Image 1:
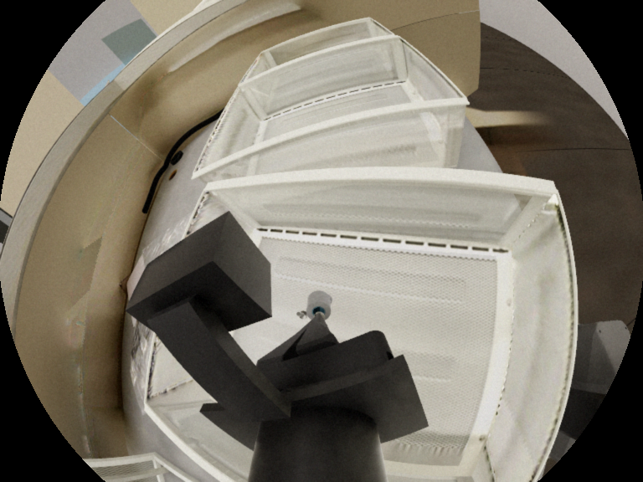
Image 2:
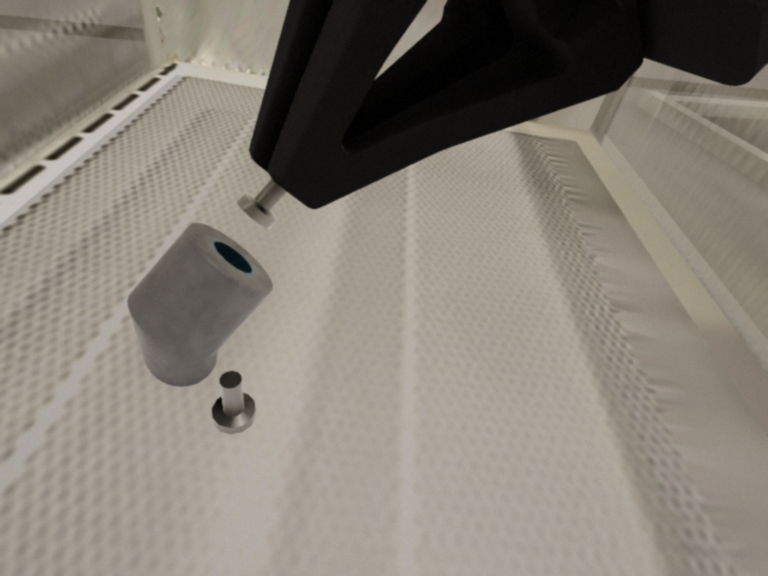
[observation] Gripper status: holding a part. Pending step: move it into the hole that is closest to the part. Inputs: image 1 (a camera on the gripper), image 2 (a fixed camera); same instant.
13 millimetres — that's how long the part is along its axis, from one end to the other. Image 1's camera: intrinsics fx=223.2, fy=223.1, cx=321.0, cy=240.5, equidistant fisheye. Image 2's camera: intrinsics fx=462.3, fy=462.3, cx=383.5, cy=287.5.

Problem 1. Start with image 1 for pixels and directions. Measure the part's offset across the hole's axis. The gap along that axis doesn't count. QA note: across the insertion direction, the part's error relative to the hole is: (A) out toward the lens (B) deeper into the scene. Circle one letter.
A
